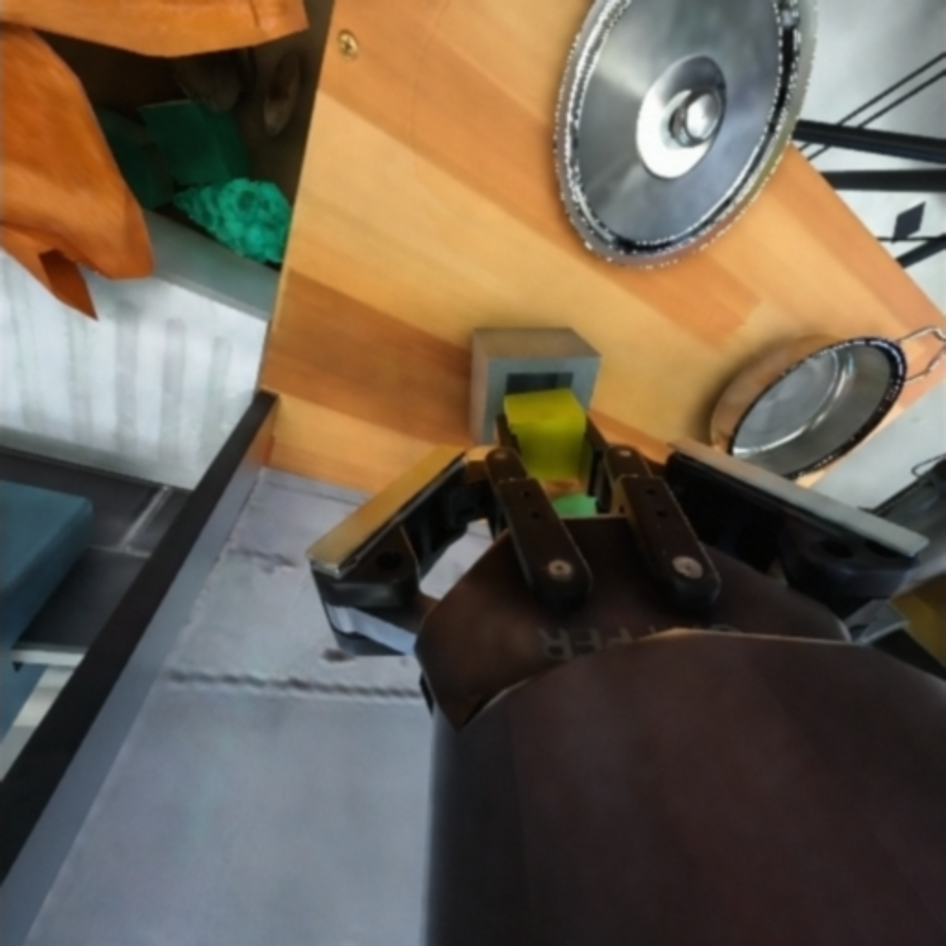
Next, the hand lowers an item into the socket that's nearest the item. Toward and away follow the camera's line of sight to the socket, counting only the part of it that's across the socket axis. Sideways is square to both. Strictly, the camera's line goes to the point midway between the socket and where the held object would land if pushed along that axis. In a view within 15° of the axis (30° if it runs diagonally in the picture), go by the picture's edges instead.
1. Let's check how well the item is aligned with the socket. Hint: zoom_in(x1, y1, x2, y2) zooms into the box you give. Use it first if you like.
zoom_in(450, 320, 640, 510)
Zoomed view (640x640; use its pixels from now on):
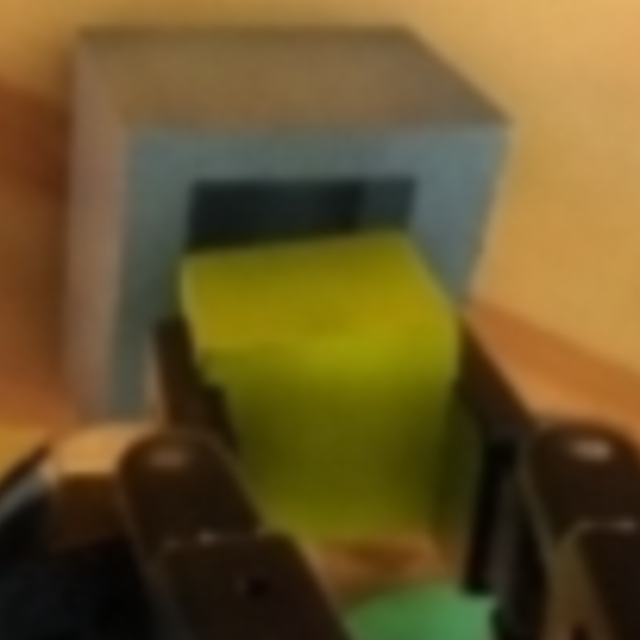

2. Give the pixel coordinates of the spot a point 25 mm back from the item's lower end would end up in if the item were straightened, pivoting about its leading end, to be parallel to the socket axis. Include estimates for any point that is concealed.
(350, 442)

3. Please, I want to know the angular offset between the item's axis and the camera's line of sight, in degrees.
27.1°

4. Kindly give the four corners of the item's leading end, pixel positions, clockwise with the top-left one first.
(179, 252), (403, 226), (399, 419), (195, 442)

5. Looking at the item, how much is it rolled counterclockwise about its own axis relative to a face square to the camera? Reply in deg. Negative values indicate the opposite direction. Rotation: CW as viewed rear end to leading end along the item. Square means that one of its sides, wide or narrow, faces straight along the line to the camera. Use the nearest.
-16.0

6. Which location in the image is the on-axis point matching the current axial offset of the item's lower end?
(297, 296)

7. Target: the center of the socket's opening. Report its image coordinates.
(289, 284)

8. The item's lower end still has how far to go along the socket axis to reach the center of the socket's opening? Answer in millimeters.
4 mm

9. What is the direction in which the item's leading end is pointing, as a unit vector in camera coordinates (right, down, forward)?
[-0.01, -0.55, 0.84]

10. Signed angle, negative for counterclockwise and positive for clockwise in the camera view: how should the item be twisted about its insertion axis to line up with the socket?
9.0°

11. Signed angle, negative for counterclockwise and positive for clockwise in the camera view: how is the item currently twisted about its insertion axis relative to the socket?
-9.0°

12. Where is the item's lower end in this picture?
(293, 339)

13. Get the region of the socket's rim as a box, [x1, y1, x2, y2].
[170, 176, 420, 383]

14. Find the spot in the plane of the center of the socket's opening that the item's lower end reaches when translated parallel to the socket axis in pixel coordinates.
(286, 326)

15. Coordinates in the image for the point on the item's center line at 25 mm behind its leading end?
(325, 427)

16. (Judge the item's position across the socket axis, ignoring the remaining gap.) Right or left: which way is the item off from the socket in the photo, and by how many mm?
Left, 3 mm

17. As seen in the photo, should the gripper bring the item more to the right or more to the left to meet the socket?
It should bring it more to the right.

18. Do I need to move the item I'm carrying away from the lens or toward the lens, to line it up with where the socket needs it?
I need to move it toward the lens.

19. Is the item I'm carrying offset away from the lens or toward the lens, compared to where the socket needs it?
It's offset away from the lens.

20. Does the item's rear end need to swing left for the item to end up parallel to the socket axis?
no

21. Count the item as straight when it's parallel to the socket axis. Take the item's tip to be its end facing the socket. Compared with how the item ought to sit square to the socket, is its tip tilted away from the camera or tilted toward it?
Away from the camera

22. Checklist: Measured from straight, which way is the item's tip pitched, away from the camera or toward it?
The tip is pitched 8.4° away from the camera.
